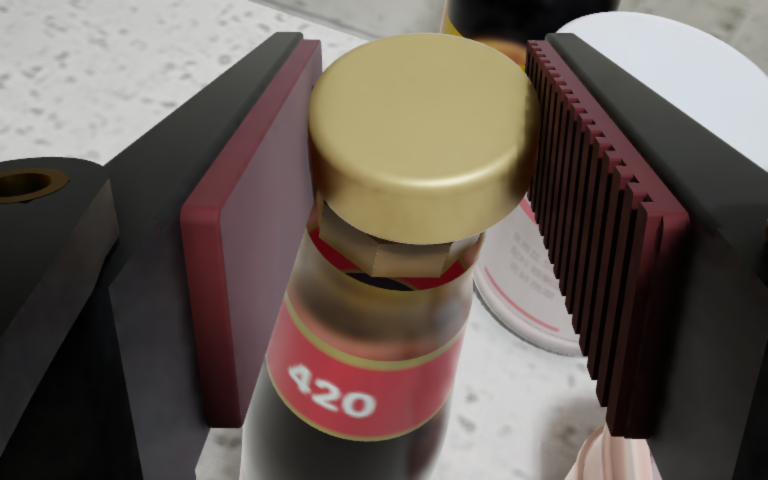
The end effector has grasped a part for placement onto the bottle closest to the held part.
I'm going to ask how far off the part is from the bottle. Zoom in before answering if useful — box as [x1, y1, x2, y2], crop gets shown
[210, 0, 600, 390]
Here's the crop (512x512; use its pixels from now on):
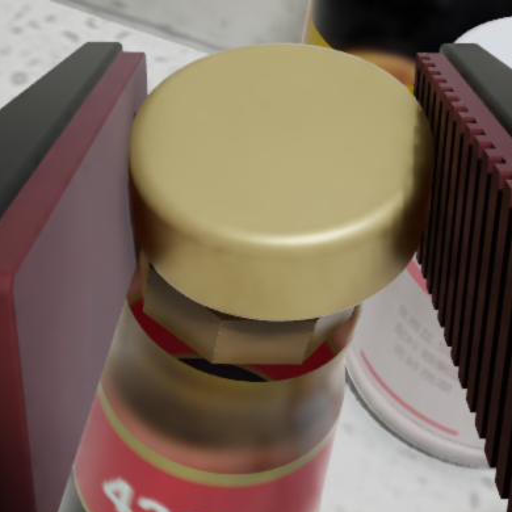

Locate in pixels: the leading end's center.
[278, 210]

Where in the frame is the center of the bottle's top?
[255, 235]

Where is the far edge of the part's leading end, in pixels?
[300, 117]

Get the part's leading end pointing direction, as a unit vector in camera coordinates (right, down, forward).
[0.02, 0.63, 0.78]

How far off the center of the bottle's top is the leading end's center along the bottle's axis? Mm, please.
4.8 mm

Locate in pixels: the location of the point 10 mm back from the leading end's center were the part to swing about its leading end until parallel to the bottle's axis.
[295, 145]

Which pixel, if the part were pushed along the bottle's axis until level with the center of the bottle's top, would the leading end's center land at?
[270, 238]

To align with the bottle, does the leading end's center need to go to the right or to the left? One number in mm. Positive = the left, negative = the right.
1.8

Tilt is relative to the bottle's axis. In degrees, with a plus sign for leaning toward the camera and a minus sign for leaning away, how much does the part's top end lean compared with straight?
+2°

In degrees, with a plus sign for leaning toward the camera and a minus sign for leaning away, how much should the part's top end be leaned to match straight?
-2°

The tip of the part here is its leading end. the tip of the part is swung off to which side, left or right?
right
